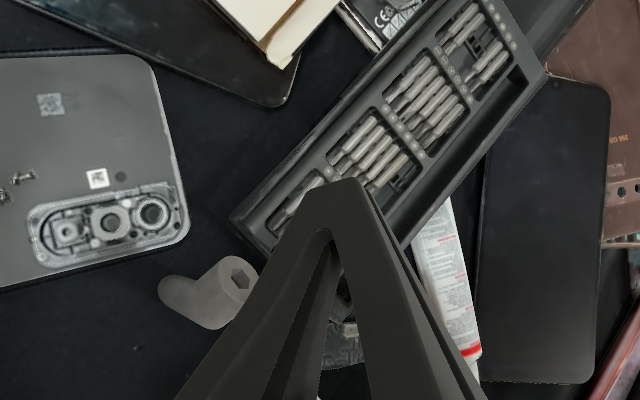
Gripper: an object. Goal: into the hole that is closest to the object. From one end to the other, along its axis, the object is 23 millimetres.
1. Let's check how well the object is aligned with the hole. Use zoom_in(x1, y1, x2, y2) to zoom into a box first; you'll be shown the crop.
zoom_in(190, 210, 300, 320)
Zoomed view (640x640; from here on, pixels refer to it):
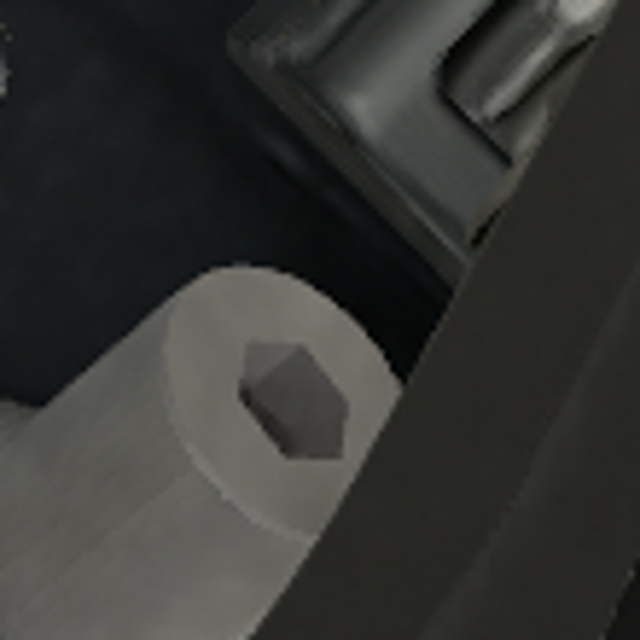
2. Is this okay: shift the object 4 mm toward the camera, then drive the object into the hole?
Not yet. That move goes the wrong way. Tilt the object's tail end 6 degrees down in the image and 4 degrees away from the camera, pivoting on its leading end. Move the object 4 mm away from the camera. Then push it straight in.
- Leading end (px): (475,241)
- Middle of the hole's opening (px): (294,399)
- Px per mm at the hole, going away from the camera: 12.7
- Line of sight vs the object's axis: 51 degrees
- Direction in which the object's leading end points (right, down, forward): [-0.58, 0.63, 0.52]
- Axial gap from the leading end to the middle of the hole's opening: 18 mm
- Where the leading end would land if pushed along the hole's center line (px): (249,426)
